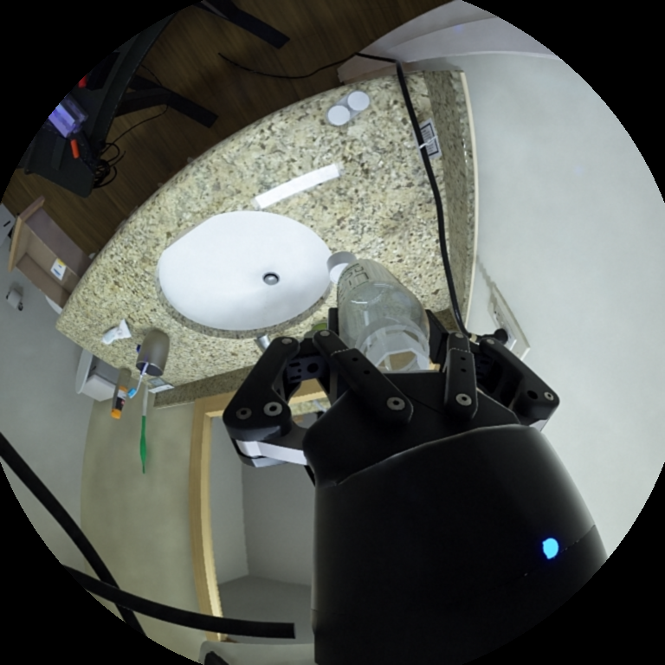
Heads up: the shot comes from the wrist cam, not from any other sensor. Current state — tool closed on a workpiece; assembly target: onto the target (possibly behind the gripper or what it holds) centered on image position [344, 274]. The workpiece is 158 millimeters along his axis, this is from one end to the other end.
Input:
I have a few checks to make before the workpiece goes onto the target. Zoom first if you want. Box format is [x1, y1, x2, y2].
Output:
[280, 220, 470, 410]
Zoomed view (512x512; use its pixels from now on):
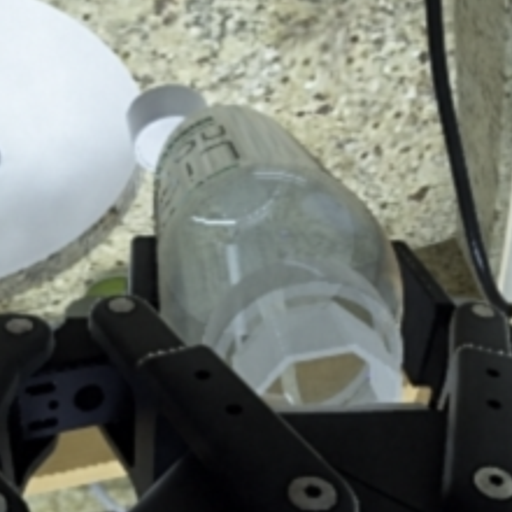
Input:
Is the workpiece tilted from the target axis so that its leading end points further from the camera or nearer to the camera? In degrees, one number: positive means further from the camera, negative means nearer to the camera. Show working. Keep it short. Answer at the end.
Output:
If it were straight, the workpiece would be seen about 45° from end-on
It's seen about 17° from end-on
Its tail end leans 45 - 17 = 28° nearer to the camera, so its leading end points further from the camera
=> 28
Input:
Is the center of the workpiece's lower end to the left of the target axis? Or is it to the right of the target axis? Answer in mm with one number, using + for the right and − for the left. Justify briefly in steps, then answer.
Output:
Leading end at (226, 172), target at (173, 146)
Gap along the axis ≈ 21.5 mm
Pushed straight on, it lands at (217, 136)
Its miss has a component of 45.0 px to the right
Scale that way ≈ 2.42 px/mm
Offset = 45.0 / 2.42 = 18.6 mm
=> 18.6
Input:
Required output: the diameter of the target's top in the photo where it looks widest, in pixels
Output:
80
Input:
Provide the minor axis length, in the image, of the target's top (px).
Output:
59
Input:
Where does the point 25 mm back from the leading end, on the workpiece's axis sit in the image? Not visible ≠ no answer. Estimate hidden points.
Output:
(234, 191)
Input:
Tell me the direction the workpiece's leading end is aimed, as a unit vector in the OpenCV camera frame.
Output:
[0.01, -0.45, 0.89]
